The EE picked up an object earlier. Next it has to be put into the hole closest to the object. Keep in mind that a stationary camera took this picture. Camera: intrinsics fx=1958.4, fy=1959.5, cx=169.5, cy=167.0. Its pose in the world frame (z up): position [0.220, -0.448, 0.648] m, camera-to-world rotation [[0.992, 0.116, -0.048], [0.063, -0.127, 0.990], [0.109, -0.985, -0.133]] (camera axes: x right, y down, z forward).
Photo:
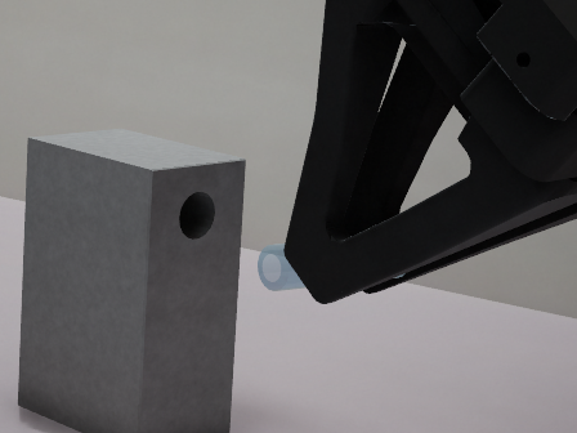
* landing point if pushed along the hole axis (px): (195, 245)
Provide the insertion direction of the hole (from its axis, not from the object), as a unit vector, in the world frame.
[-0.71, 0.70, 0.00]
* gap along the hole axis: 23.9 mm
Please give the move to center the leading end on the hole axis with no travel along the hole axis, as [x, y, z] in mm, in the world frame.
[-0.3, -0.3, 6.7]
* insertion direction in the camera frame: [-0.66, -0.17, 0.73]
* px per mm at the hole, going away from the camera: 3.2
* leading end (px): (271, 268)
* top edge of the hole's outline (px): (204, 192)
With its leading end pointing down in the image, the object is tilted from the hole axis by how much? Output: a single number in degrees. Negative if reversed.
17
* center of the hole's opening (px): (197, 215)
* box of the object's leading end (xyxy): [255, 244, 287, 291]
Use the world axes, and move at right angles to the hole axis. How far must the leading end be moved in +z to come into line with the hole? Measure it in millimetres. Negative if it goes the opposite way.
6.7
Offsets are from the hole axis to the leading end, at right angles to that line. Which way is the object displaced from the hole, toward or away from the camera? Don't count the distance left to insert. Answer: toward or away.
away
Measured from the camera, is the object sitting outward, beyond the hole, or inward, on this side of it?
Outward
